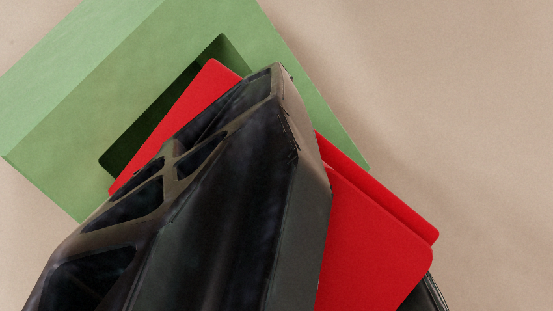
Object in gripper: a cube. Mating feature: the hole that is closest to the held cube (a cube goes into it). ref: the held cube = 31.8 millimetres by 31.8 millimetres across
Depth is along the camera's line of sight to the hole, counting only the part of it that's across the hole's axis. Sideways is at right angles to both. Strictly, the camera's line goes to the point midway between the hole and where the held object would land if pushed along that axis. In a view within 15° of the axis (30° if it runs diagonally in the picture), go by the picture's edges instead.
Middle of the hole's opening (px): [214, 153]
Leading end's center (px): [220, 168]
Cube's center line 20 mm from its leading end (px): [258, 213]
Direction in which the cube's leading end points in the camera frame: [-0.33, -0.32, 0.89]
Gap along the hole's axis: 0.0047 m
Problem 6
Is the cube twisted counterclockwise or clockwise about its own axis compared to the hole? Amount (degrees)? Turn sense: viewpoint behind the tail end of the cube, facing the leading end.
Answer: 12 degrees counterclockwise
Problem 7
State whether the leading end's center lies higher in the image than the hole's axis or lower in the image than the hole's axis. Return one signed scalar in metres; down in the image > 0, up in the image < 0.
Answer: 0.0020
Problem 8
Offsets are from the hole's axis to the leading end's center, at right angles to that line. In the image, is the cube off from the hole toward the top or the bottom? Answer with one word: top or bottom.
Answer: bottom
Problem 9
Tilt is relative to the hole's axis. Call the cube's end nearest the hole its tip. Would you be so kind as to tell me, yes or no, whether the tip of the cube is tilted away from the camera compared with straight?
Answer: Yes
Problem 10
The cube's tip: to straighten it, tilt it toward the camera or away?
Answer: Toward, by 7°.
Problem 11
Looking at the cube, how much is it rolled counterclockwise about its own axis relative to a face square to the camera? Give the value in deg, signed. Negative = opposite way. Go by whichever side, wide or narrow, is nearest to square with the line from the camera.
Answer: 14
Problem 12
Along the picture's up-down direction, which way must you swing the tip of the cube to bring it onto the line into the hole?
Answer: Downward
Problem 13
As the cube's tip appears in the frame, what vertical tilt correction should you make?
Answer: Tip tilted down
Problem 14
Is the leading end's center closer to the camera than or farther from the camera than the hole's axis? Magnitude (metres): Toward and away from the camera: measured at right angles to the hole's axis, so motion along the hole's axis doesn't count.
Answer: 0.0001 m closer
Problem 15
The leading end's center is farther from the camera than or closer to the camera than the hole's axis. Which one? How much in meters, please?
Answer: 0.0001 m closer
